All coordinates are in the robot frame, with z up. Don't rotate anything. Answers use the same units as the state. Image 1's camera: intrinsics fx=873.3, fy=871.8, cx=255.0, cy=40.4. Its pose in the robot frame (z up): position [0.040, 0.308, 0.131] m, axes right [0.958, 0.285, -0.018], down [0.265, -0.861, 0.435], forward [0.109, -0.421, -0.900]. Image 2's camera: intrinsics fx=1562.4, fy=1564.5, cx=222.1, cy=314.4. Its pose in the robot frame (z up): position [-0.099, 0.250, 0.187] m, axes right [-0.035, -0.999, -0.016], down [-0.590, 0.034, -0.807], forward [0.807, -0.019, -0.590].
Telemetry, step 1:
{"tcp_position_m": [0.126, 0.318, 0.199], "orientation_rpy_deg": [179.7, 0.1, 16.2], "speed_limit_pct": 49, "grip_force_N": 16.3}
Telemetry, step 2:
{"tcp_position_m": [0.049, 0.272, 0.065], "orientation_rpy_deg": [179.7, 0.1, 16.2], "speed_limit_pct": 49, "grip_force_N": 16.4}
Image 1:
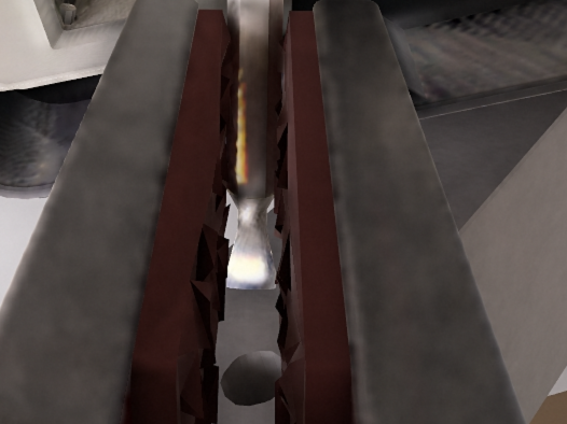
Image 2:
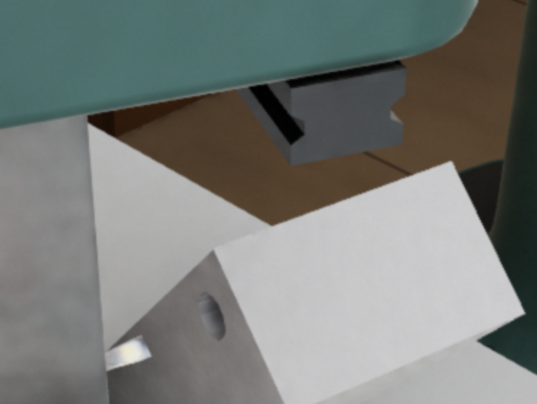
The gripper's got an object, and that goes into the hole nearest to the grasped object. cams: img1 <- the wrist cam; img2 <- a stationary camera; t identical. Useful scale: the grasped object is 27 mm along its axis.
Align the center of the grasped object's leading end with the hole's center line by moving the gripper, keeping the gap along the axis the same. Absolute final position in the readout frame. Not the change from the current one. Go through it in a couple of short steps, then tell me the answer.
Now at [0.049, 0.272, 0.065]
Move by [-0.001, -0.001, 0.002]
x: 0.049 - 0.001 = 0.048
y: 0.272 - 0.001 = 0.271
z: 0.065 + 0.002 = 0.067
Answer: [0.048, 0.271, 0.067]
